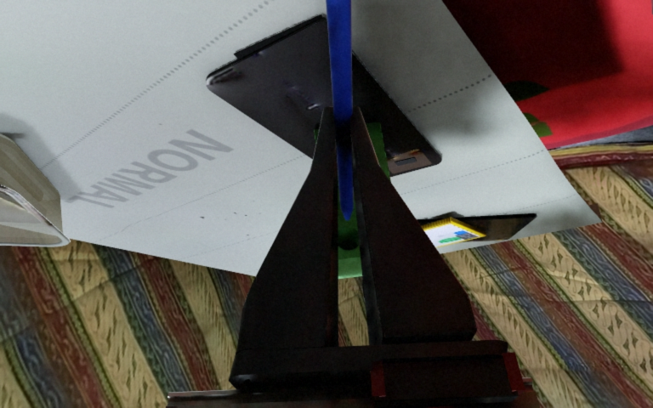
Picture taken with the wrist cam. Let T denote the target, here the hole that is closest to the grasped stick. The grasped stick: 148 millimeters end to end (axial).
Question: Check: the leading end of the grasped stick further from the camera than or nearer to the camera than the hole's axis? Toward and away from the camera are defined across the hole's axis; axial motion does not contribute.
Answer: further

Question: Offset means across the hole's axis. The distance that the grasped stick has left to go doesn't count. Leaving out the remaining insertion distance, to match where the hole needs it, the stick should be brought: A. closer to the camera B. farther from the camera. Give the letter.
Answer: A

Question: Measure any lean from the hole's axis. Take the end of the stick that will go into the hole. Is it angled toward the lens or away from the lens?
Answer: Toward the lens

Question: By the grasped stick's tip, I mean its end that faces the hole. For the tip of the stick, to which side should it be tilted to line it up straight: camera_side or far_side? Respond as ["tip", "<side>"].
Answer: ["tip", "far_side"]

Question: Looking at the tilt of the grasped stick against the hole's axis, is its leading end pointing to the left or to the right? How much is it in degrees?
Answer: right, 1°

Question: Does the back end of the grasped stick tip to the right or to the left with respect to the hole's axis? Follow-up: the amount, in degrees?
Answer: left, 1°

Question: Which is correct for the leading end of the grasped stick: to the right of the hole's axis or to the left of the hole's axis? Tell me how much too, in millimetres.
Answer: 0 mm
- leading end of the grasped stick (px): [347, 219]
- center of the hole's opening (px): [348, 238]
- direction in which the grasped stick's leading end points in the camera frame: [0.06, 0.49, 0.87]
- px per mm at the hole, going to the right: 2.1
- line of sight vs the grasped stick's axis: 27°
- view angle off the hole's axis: 17°
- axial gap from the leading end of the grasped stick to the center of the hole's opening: 4 mm
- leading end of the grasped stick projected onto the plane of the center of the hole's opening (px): [347, 222]
